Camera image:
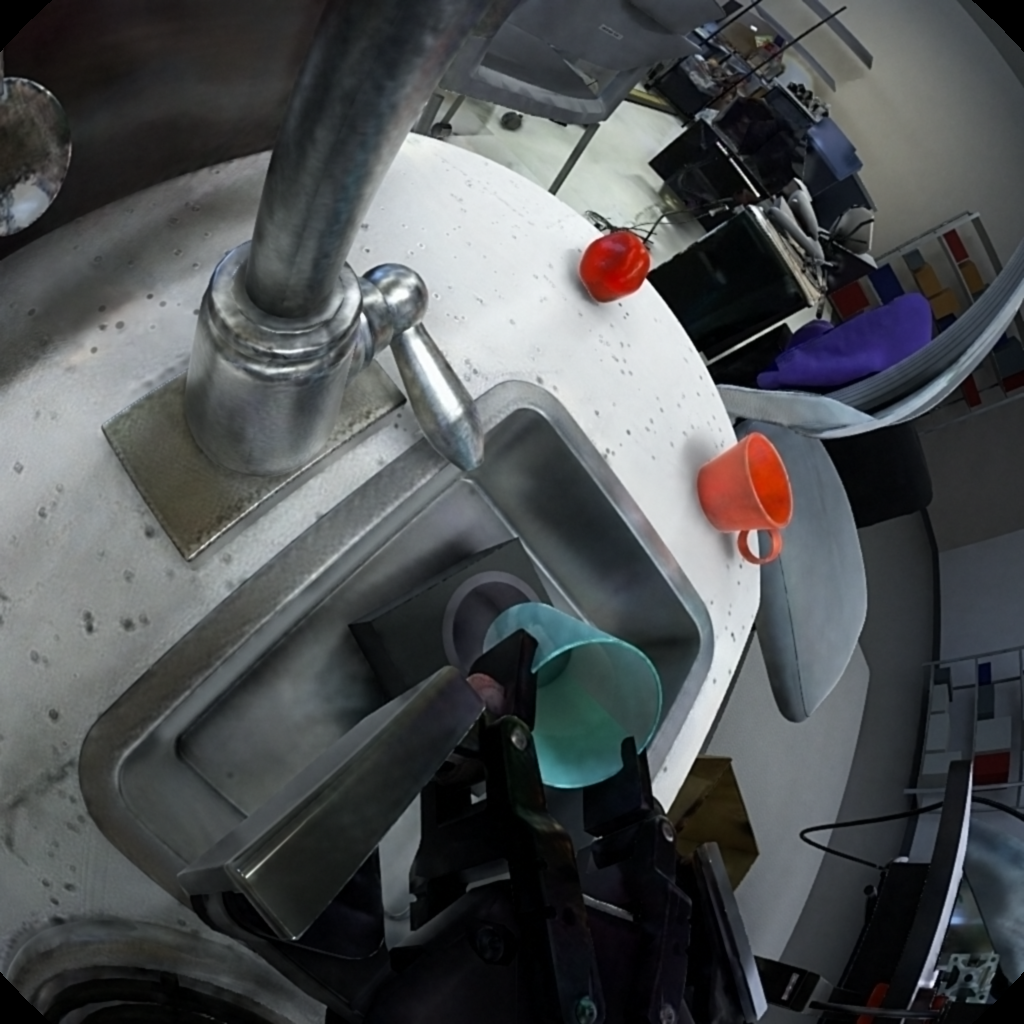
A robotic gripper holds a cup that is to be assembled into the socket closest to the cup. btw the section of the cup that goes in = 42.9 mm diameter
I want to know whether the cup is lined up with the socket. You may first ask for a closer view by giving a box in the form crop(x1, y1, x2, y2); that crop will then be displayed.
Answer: crop(360, 480, 750, 870)
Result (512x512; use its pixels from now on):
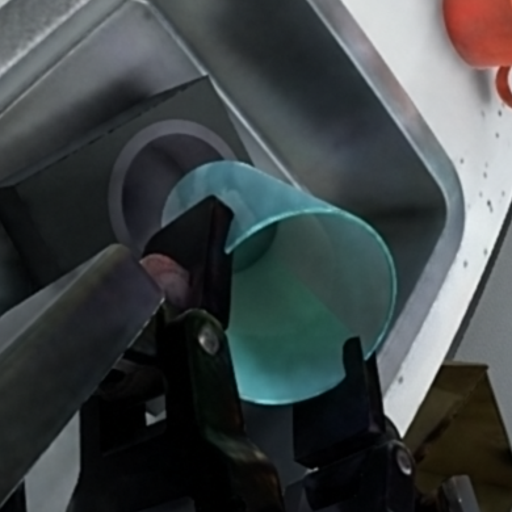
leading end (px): [221, 219]
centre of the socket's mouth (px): [183, 201]
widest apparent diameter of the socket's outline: 137 px
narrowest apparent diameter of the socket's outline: 116 px
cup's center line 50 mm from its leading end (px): [278, 284]
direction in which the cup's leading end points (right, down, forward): [-0.24, -0.04, 0.97]
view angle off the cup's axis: 24 deg
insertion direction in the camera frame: [-0.54, 0.25, 0.80]
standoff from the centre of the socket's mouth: 18.8 mm
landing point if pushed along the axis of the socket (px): [189, 220]
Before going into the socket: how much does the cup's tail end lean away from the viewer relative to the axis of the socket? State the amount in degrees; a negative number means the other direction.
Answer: -19
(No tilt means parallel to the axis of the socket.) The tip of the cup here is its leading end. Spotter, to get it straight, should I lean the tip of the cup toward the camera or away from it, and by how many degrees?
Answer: Toward the camera, 19°
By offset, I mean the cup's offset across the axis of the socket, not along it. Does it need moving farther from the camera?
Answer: No.
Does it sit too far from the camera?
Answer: Yes.
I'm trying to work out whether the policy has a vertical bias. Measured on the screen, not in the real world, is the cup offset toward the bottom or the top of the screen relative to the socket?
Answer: Bottom
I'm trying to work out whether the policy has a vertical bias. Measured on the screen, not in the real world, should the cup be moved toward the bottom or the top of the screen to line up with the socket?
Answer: Top
